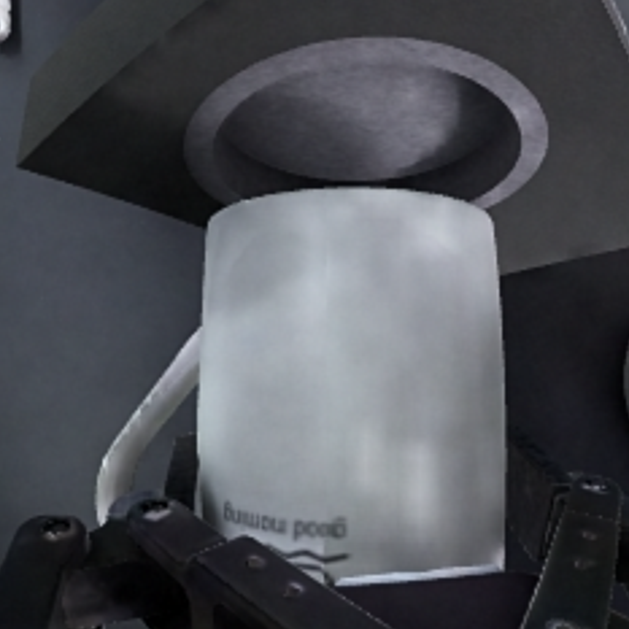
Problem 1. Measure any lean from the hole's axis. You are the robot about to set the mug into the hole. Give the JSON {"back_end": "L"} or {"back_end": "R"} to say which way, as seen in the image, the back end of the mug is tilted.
{"back_end": "L"}
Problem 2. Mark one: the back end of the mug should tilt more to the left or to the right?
right
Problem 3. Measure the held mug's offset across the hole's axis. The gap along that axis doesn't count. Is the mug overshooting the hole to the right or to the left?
left
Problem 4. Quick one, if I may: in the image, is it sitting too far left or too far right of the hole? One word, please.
left
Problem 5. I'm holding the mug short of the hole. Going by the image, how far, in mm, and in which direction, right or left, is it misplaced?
5.9 mm, left
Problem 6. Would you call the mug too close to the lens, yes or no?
No
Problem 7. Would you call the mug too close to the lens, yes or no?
No
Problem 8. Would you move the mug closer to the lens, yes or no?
Yes
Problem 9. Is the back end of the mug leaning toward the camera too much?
No
